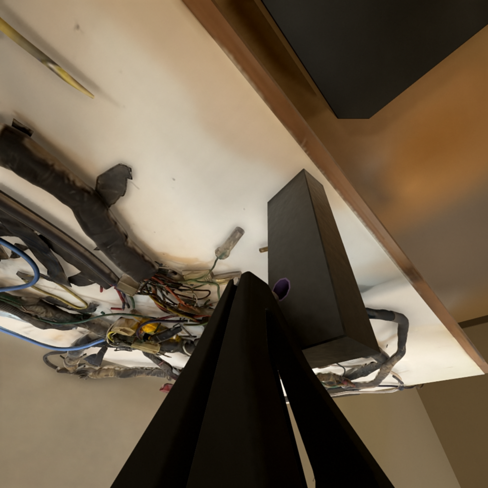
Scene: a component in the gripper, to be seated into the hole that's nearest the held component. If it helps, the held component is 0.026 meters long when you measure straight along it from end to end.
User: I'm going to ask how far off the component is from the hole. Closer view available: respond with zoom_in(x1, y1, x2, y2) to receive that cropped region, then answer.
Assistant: zoom_in(210, 260, 310, 360)
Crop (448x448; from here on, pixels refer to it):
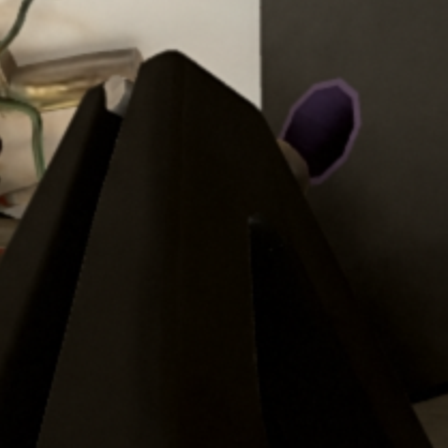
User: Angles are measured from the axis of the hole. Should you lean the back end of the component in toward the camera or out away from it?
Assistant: away
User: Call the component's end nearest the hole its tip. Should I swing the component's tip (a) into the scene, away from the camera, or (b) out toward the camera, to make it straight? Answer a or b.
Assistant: b
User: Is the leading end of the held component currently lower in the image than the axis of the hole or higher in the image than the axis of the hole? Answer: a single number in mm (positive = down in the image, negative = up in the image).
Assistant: +5.8
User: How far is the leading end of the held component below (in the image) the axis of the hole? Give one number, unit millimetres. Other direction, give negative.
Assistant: +5.8
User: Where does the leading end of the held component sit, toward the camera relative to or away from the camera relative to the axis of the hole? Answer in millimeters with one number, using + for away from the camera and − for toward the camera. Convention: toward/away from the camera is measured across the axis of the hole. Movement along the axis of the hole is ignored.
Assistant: -3.7
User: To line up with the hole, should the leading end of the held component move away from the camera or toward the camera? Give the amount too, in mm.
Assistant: Away, 3.7 mm
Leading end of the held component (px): [294, 184]
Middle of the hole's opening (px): [317, 131]
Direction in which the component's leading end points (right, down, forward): [0.68, 0.44, 0.58]
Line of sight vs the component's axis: 40°
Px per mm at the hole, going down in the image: 9.5
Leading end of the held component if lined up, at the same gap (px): [299, 121]
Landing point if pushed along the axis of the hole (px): [313, 193]
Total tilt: 12°
